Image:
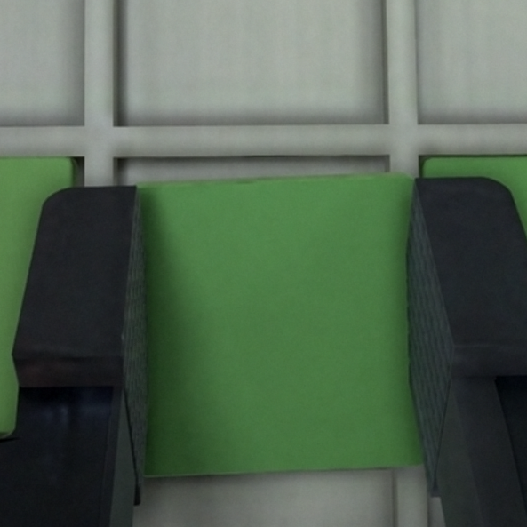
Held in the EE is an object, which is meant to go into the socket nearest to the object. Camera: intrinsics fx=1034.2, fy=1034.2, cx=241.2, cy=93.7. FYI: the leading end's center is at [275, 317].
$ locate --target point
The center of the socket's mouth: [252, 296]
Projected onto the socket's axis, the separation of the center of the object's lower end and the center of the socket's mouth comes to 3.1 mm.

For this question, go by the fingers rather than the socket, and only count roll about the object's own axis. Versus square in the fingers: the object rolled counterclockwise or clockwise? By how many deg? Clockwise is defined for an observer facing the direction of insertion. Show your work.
Across its leading end, its midline runs from [134, 322] to [415, 311]
Square in the fingers, that would run from [134, 321] to [415, 313]
So it's rolled about 1° counterclockwise
Final answer: Counterclockwise, 1°

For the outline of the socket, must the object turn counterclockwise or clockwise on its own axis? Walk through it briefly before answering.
Across its leading end, its midline runs from [134, 322] to [415, 311]
Matched to the socket, that would run from [134, 318] to [415, 316]
So it's rolled about 2° counterclockwise
Final answer: Clockwise

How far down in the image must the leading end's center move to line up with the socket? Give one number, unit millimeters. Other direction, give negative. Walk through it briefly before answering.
Leading end at [275, 317], socket at [252, 296]
Gap along the axis ≈ 3.1 mm
Pushed straight in, it lands at [274, 313]
Its miss has a component of 17.1 px down in the image
Scale that way ≈ 10.73 px/mm
Offset = 17.1 / 10.73 = 1.6 mm
Final answer: -1.6

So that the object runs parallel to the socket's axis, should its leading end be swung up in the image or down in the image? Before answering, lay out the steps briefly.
Leading end at [275, 317]
10 mm back along its center line: [280, 344]
If it were straight, that would be at [279, 332]
The difference has a component of 12.4 px down in the image
At about 12.44 px/mm, that's 12.4 / 12.44 = 1.0 mm
Its tail end leans asin(1.0 / 10) = 6° that way, so its leading end points up in the image
Final answer: Down
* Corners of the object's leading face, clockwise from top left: [129, 182], [410, 171], [421, 451], [140, 463]
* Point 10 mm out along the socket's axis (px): [254, 308]
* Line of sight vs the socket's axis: 6°
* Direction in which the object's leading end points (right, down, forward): [-0.01, -0.01, 1.00]
